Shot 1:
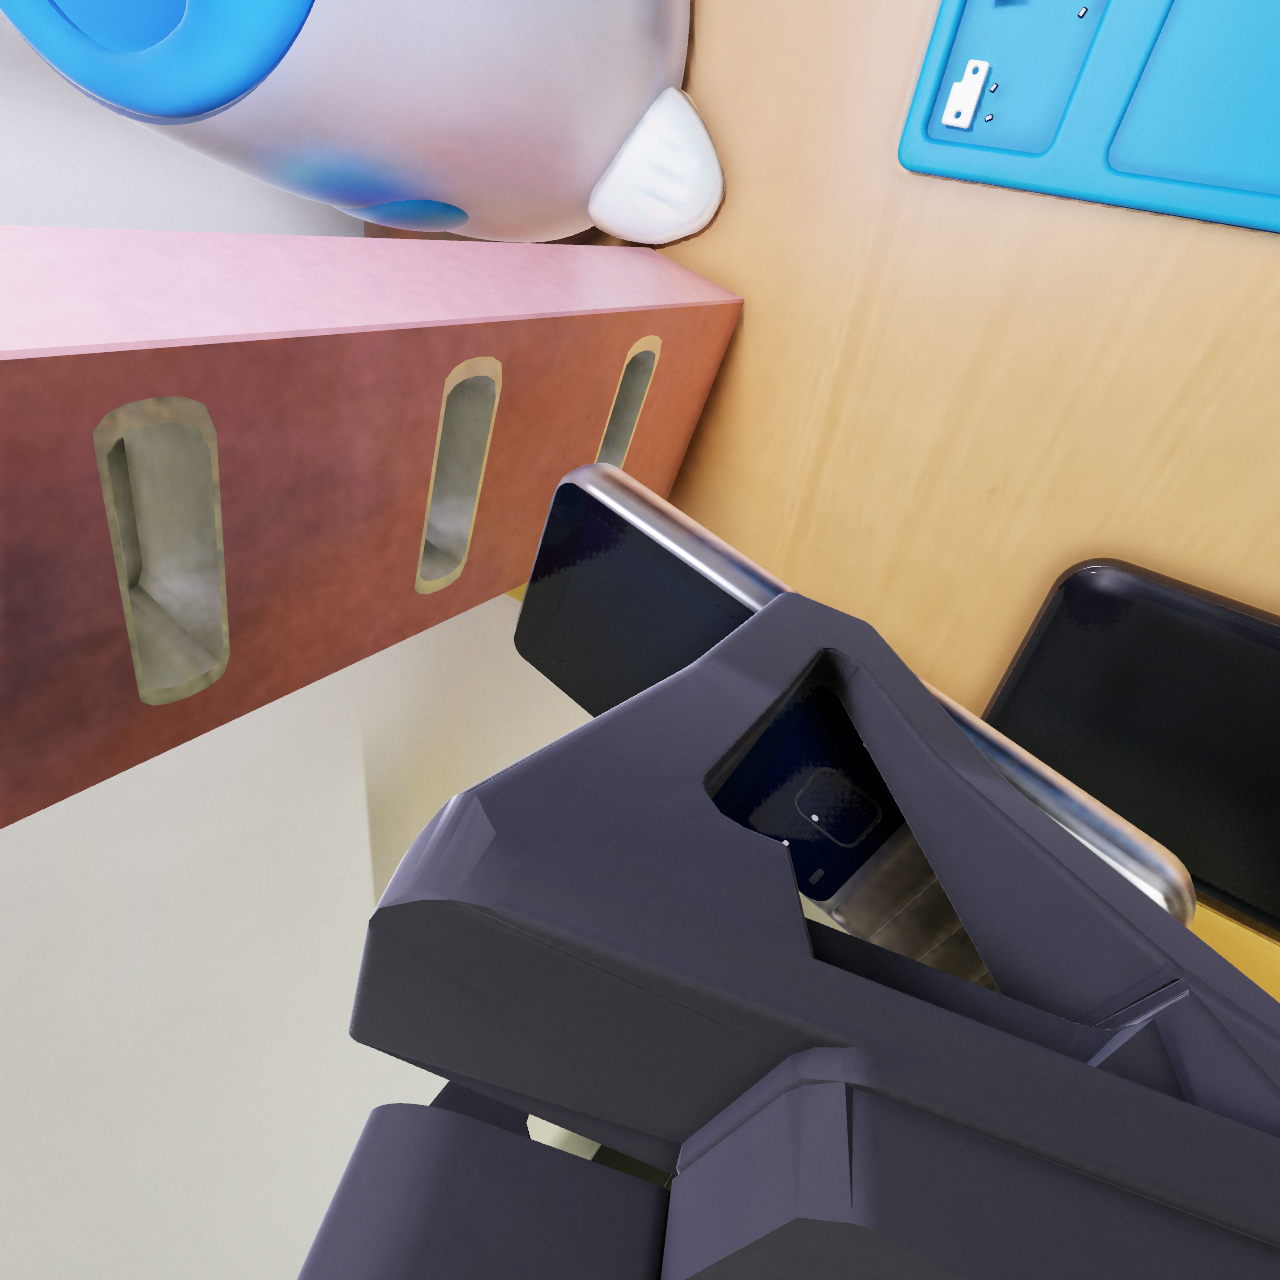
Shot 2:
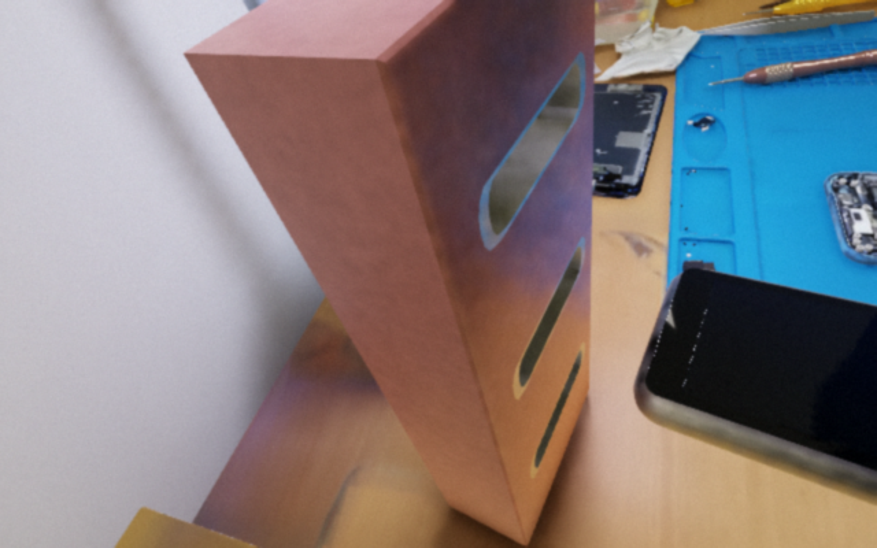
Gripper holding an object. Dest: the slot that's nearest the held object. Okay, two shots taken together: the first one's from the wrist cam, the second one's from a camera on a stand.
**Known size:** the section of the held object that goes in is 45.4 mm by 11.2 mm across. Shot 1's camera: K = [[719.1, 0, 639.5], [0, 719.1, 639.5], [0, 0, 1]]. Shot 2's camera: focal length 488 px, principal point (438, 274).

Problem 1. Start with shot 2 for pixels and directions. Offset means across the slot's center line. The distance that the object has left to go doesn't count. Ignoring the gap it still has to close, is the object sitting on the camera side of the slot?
Yes
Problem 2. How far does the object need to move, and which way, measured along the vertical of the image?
1.8 mm toward the bottom
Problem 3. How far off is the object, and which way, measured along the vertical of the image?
1.8 mm toward the top
